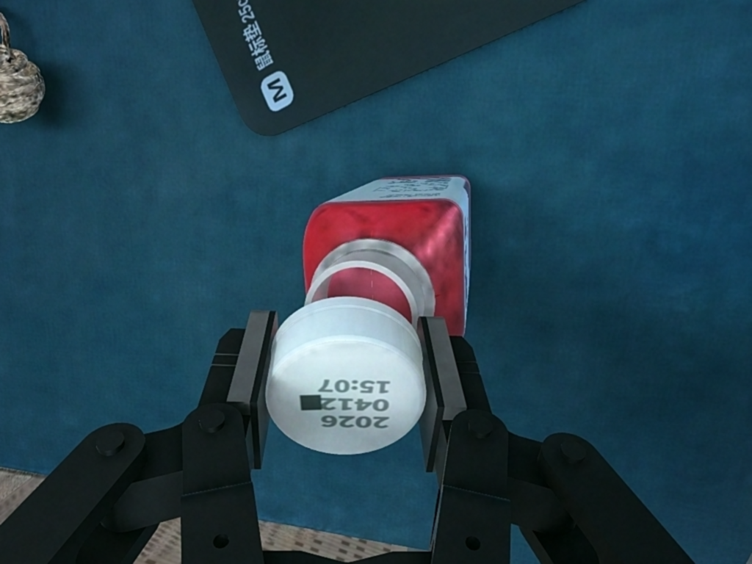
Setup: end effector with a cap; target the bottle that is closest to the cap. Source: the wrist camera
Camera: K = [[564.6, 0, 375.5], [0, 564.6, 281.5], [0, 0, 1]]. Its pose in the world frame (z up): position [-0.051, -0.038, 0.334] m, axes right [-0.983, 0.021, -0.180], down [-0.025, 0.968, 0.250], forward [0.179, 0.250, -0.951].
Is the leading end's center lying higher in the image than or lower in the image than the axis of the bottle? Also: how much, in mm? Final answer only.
Lower, 7 mm
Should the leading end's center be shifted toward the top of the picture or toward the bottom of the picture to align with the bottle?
Up
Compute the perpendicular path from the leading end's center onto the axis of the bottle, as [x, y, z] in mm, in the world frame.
[-1.1, -6.9, 0.0]
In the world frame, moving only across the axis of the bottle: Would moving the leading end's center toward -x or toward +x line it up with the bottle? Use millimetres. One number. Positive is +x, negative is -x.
-1
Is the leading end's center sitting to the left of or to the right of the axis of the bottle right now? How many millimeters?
Left, 1 mm
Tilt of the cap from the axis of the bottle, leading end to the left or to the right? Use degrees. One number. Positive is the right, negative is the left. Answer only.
-12
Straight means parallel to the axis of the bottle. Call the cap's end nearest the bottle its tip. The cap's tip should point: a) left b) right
b
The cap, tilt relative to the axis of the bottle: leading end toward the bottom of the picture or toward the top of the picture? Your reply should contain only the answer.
Up
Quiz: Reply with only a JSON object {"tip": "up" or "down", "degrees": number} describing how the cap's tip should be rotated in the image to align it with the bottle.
{"tip": "down", "degrees": 18}
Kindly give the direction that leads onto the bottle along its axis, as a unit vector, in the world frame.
[0.00, 0.00, -1.00]
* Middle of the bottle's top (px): [360, 318]
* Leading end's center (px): [346, 357]
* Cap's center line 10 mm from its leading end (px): [346, 383]
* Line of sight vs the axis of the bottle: 22 degrees
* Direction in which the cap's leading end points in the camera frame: [-0.04, -0.55, 0.84]
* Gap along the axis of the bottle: 13 mm
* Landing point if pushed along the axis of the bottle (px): [357, 340]
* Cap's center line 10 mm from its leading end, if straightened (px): [337, 372]
